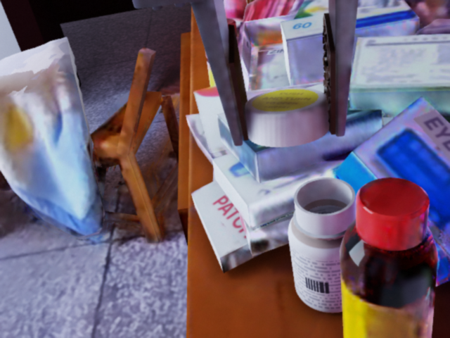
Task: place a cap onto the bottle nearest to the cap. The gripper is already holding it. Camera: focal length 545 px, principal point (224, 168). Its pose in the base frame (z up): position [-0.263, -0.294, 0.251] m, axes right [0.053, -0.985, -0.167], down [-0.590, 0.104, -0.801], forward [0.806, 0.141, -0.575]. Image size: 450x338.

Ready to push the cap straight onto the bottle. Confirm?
Not yet. Tilt the cap's tail end 11° to the near side, pivoting on its bottom. Move the cap 14 mm right and 6 mm to the far side. Then slide it straight on.

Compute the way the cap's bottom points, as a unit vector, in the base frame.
[-0.19, 0.01, -0.98]

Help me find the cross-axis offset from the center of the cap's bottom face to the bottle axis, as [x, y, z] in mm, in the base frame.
[5.5, -14.2, 0.0]

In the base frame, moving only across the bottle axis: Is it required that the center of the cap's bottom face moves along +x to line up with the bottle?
Yes

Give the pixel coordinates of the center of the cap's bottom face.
(288, 130)

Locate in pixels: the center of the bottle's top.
(324, 195)

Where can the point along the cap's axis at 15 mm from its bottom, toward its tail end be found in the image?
(284, 99)

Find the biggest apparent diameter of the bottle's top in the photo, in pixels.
61 px

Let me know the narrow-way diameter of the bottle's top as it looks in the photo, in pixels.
38 px

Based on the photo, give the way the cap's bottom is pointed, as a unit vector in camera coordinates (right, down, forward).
[0.14, 0.90, 0.42]

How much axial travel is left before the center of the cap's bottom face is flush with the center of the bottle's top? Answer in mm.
45 mm

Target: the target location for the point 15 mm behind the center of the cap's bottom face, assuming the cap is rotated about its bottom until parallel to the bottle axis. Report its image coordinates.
(284, 102)

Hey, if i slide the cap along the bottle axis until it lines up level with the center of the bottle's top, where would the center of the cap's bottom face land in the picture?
(297, 205)
